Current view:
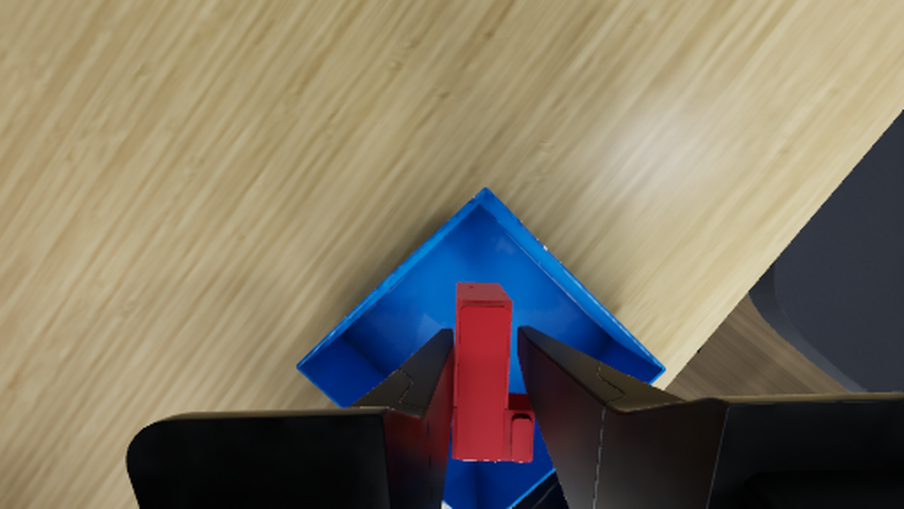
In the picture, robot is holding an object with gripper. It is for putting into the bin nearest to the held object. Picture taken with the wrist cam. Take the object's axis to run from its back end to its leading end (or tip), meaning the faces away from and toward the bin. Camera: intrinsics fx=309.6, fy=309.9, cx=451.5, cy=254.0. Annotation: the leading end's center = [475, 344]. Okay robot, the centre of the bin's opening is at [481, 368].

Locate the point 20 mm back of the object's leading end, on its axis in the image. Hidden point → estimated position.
[479, 368]

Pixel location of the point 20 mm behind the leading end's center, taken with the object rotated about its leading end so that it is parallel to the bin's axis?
[479, 367]

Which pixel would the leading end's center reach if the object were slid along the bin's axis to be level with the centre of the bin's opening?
[473, 335]

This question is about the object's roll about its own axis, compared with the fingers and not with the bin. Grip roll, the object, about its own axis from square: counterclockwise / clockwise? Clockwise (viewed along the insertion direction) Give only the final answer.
Clockwise

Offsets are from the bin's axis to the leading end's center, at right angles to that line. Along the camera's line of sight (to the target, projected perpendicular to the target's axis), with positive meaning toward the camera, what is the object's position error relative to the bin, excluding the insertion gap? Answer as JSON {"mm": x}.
{"mm": 14.2}

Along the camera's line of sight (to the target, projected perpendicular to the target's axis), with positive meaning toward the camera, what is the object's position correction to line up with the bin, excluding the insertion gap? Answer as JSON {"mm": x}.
{"mm": -14.2}

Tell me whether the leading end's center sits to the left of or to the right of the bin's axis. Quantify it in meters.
0.0004 m left

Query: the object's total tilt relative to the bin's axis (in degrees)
1
